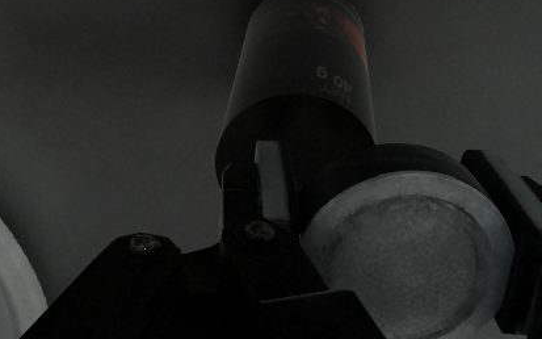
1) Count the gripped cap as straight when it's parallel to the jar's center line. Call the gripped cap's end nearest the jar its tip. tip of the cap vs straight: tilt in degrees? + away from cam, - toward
+4°
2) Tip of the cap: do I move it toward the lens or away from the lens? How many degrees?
Toward the lens, 4°
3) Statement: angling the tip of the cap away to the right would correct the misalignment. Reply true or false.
true
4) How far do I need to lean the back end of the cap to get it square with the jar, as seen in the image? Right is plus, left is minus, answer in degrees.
-9°
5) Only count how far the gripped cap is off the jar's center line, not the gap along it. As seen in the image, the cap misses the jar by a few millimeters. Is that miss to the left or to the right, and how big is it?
To the right, 19.2 mm
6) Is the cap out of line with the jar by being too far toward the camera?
Yes
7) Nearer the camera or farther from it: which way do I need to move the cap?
Farther from it.
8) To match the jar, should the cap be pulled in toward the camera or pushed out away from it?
Pushed out
